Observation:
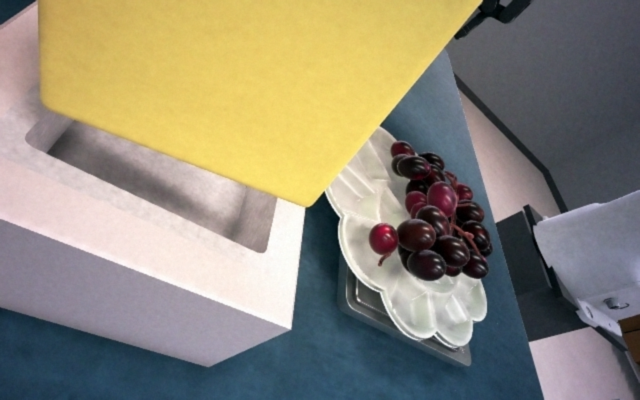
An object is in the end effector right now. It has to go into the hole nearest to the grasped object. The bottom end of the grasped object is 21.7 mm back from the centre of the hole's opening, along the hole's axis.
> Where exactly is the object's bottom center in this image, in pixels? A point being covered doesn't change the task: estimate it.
(218, 93)

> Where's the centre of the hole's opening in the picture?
(197, 130)

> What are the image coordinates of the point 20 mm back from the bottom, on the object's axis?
(241, 41)

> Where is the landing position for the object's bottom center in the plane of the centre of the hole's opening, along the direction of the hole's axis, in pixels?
(189, 133)

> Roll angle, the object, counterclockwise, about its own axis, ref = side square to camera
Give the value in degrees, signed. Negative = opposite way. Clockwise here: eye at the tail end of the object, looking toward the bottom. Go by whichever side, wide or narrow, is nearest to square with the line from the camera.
2

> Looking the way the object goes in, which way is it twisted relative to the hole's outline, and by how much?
Counterclockwise, 2°

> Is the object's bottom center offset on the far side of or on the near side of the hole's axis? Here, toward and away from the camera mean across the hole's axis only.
near side

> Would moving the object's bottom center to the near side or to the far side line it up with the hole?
far side

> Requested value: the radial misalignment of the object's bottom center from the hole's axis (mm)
3.7
